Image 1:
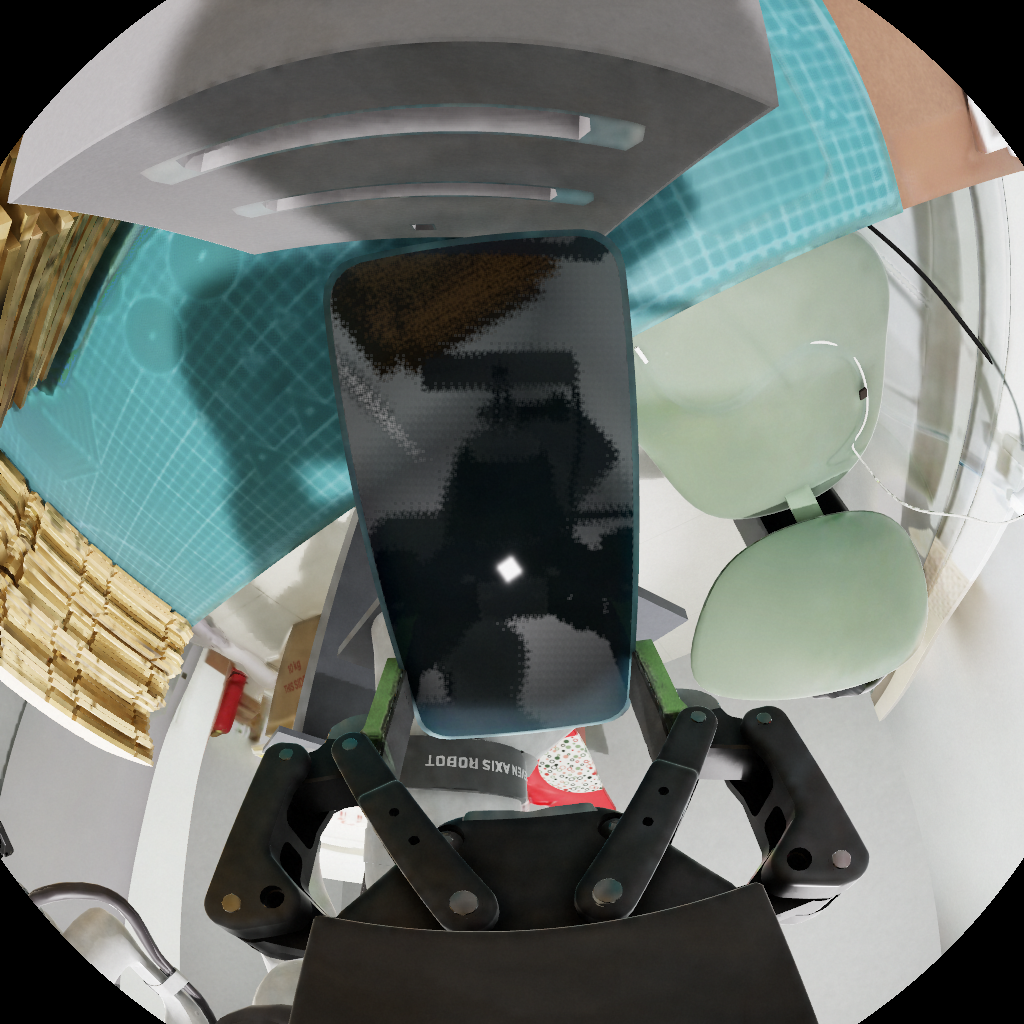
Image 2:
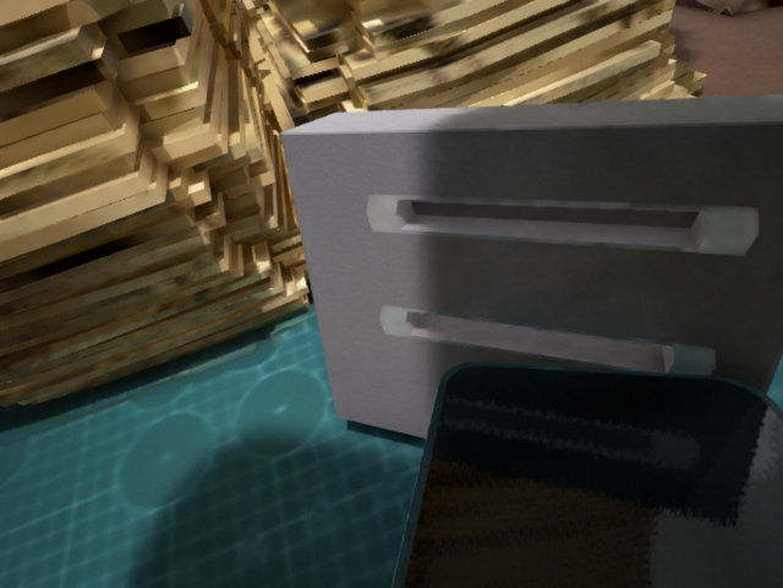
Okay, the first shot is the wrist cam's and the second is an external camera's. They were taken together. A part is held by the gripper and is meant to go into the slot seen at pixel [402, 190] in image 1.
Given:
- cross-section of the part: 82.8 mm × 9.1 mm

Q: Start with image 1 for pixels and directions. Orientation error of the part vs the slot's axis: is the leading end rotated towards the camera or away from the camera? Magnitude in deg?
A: 5° away
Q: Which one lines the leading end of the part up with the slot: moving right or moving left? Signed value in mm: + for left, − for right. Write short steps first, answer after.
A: Leading end at (468, 237), slot at (402, 190)
Gap along the axis ≈ 14.6 mm
Pushed straight in, it lands at (471, 189)
Its miss has a component of 68.9 px right
Scale that way ≈ 3.7 px/mm
Offset = 68.9 / 3.7 = 18.6 mm
=> 18.6
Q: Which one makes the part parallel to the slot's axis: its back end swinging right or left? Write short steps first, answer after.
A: Leading end at (468, 237)
50 mm back along its center line: (487, 416)
If it were straight, that would be at (459, 416)
The difference has a component of 26.3 px right
At about 3.63 px/mm, that's 26.3 / 3.63 = 7.2 mm
Its back end leans asin(7.2 / 50) = 8° that way, so its leading end points left
=> Left
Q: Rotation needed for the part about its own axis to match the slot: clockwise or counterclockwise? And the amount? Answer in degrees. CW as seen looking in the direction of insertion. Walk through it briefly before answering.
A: Across its leading end, its midline runs from (342, 260) to (597, 229)
Matched to the slot, that would run from (341, 260) to (597, 230)
So it's rolled about 1° counterclockwise
=> 1° clockwise
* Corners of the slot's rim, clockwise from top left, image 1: (257, 203), (560, 189), (554, 200), (273, 212)
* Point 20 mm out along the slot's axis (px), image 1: (397, 256)
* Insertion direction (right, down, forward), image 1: [0.05, -0.92, -0.38]
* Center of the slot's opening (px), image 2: (526, 339)
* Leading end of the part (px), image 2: (586, 378)
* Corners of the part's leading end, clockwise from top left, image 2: (462, 358), (732, 374), (725, 401), (462, 382)
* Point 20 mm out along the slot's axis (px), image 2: (516, 378)
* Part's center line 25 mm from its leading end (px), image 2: (601, 442)
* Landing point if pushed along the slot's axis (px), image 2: (588, 349)
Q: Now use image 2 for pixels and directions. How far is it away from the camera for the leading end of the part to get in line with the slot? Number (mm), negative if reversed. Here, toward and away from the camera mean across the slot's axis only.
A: 0.7
